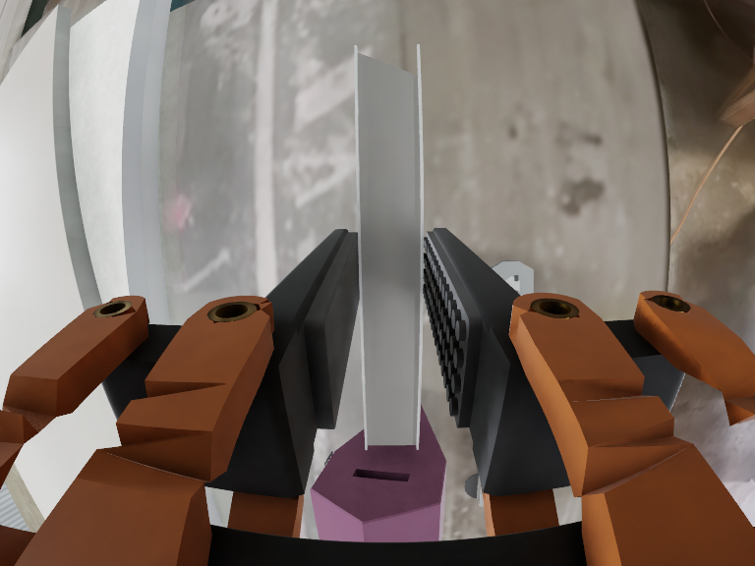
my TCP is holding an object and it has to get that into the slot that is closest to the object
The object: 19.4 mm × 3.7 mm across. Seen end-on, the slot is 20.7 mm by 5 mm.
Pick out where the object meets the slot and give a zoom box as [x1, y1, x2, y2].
[230, 280, 480, 530]
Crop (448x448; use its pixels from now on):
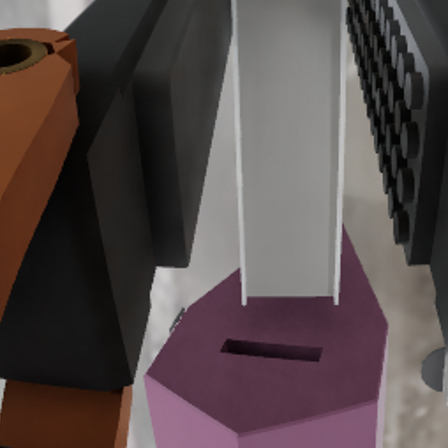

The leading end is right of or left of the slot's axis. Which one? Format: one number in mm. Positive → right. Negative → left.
+4.4

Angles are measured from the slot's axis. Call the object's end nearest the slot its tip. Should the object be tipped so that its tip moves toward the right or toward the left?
Its tip should move toward the right.

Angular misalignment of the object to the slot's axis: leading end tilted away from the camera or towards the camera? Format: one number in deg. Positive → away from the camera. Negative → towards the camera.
+6

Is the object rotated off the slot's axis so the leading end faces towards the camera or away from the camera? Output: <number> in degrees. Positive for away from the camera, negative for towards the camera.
+6

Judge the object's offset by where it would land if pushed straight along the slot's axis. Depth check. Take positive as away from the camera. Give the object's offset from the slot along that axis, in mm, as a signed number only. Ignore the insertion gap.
+4.0

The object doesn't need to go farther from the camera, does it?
No, it doesn't.

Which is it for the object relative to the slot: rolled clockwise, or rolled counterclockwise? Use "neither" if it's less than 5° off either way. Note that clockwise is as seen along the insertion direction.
Counterclockwise

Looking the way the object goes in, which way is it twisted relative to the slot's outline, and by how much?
Counterclockwise, 12°

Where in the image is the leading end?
(290, 299)

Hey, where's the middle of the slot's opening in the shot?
(271, 350)

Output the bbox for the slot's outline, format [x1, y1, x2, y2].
[219, 338, 323, 361]

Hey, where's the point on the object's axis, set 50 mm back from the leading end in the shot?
(289, 71)

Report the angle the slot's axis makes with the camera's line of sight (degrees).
53°

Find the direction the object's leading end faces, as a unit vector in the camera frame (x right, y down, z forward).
[0.02, 0.97, 0.23]

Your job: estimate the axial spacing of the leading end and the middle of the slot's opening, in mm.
10.1 mm

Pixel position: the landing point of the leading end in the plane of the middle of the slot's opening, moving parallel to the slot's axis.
(291, 338)

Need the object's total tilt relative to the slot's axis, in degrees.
6°
